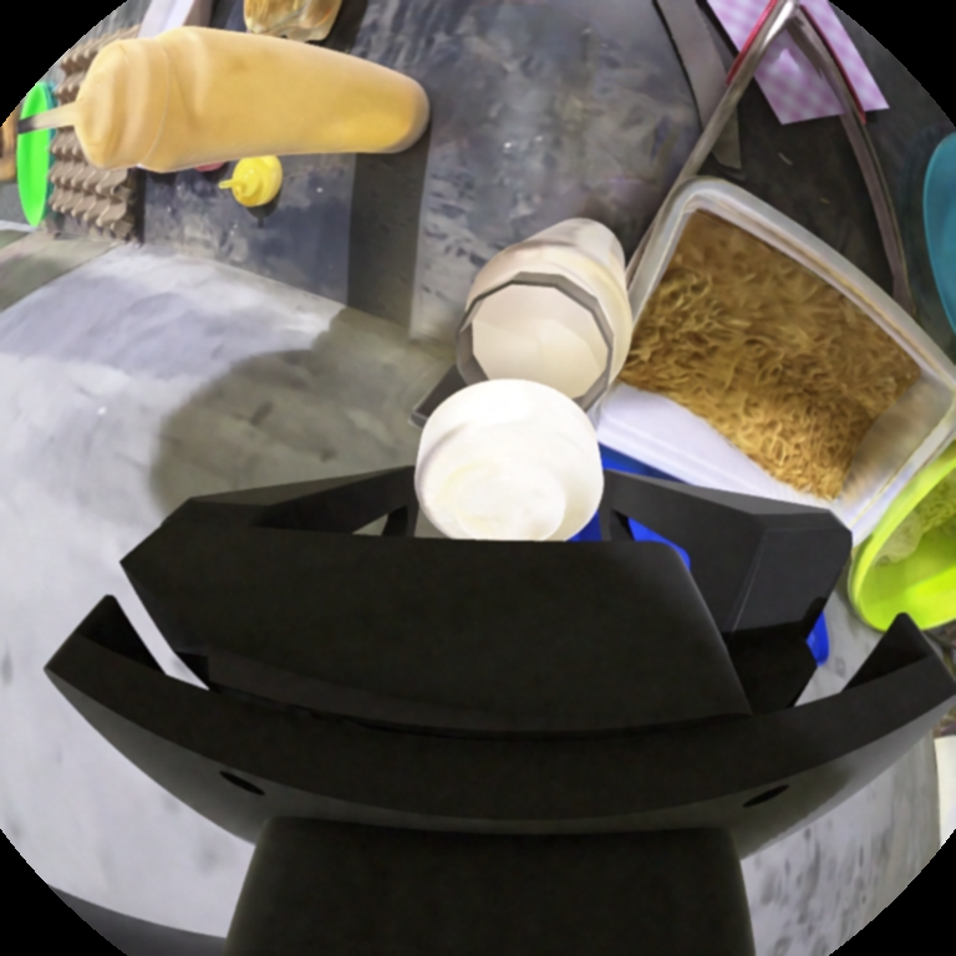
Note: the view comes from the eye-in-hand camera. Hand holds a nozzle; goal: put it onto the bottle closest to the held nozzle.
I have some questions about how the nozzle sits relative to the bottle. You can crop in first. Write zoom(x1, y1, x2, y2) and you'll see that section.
zoom(310, 150, 700, 540)
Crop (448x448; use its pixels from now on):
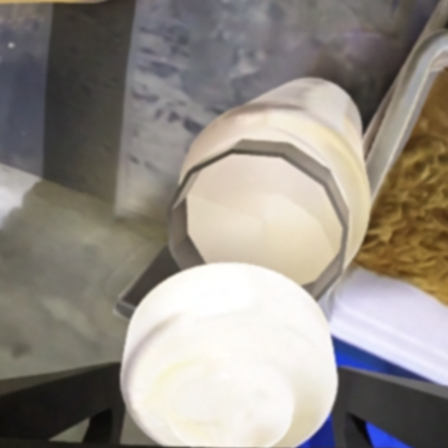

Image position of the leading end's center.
(229,351)

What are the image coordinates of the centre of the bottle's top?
(254,239)

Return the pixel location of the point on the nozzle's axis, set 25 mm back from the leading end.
(229,428)

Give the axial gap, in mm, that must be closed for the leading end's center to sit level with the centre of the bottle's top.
19.2 mm

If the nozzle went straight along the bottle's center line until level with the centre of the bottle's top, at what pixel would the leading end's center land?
(245,313)

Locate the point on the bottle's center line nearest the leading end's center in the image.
(238,271)

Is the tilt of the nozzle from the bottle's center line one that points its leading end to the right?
No

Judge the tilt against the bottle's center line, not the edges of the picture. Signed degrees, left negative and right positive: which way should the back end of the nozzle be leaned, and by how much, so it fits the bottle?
-16°

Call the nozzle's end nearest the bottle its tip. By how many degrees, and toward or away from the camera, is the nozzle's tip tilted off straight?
2 degrees, toward the camera.

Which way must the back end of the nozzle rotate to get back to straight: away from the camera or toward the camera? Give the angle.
Toward the camera, 2°

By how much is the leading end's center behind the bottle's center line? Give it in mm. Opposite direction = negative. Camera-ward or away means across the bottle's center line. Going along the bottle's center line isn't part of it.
23.1
